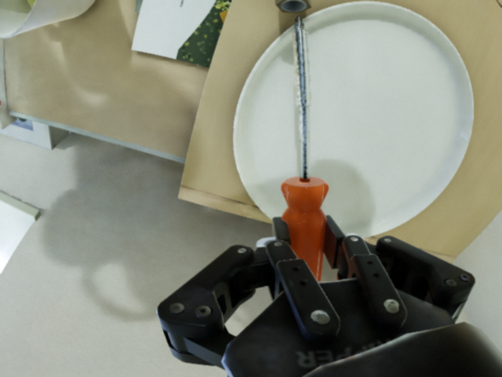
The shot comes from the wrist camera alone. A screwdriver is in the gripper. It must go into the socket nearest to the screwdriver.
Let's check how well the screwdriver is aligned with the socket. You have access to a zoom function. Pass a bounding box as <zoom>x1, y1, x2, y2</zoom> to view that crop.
<zoom>230, 0, 330, 100</zoom>
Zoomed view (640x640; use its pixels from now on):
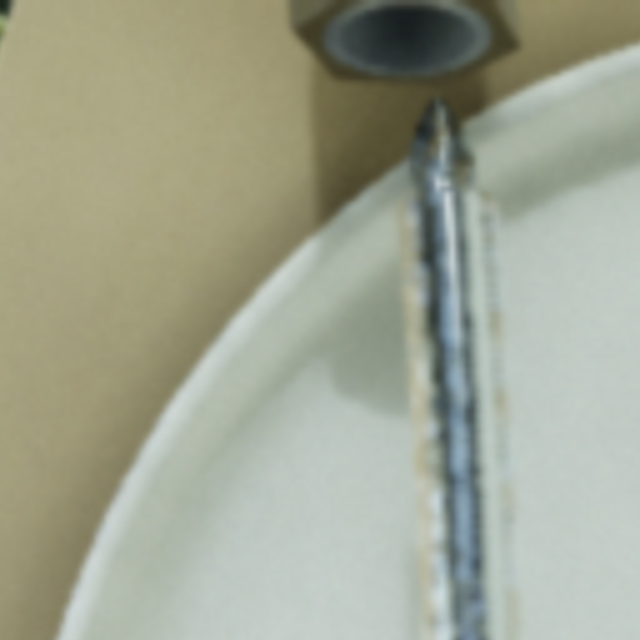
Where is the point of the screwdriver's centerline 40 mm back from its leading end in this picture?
(465, 492)
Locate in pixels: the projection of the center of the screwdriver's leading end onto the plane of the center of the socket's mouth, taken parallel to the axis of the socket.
(432, 51)
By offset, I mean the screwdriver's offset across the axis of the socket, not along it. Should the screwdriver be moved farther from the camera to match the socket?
No
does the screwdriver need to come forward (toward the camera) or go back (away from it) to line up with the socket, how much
forward, 2.9 mm
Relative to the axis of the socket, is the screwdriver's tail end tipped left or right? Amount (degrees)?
0°
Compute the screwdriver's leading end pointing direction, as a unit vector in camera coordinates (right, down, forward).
[-0.05, -0.95, -0.30]
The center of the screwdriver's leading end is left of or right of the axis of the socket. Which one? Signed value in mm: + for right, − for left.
2.3
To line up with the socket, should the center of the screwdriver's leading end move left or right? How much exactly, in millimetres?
left, 2.3 mm
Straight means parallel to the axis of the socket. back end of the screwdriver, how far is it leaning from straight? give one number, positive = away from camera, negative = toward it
+6°
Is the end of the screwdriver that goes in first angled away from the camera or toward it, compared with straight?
toward
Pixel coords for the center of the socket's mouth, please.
(407, 37)
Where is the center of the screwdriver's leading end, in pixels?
(437, 99)
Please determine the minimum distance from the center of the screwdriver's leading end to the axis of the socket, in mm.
3.7 mm
